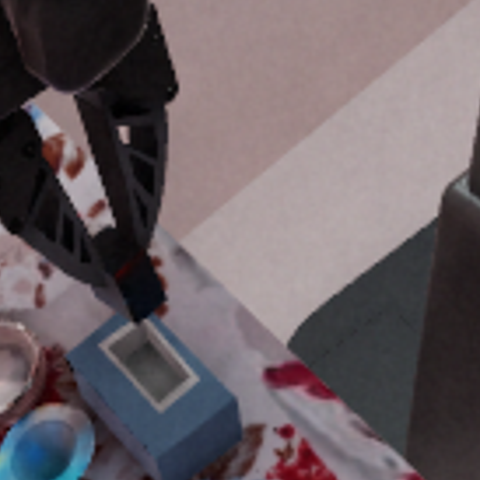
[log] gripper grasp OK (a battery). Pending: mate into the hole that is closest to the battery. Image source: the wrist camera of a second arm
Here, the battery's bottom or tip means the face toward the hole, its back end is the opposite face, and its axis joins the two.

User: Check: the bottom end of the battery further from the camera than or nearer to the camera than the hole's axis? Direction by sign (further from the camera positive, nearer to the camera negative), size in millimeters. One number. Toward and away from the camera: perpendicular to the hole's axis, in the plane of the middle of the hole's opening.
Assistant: +5
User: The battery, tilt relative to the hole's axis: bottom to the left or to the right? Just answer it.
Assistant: Right
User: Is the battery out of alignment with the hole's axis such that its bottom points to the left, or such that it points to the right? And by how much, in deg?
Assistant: 6.9° right
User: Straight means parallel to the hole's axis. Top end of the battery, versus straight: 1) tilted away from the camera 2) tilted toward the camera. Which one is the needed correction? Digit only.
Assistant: 2
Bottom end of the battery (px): (132, 298)
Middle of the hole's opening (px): (149, 360)
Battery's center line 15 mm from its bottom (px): (119, 270)
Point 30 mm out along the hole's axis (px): (138, 321)
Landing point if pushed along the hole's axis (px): (149, 352)
